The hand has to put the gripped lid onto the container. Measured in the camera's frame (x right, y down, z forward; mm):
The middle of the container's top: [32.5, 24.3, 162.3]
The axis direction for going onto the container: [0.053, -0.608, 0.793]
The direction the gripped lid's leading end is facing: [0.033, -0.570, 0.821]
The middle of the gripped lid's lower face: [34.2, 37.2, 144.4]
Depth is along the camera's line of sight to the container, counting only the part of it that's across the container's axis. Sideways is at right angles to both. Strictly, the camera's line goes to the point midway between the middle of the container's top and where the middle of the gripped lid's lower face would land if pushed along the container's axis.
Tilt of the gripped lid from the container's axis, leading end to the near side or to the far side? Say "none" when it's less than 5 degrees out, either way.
none
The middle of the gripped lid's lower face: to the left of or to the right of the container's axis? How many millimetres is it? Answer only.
right, 2.9 mm
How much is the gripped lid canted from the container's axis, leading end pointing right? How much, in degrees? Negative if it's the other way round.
-2
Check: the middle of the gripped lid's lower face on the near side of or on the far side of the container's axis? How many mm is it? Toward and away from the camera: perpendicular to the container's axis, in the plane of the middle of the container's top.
0.0 mm
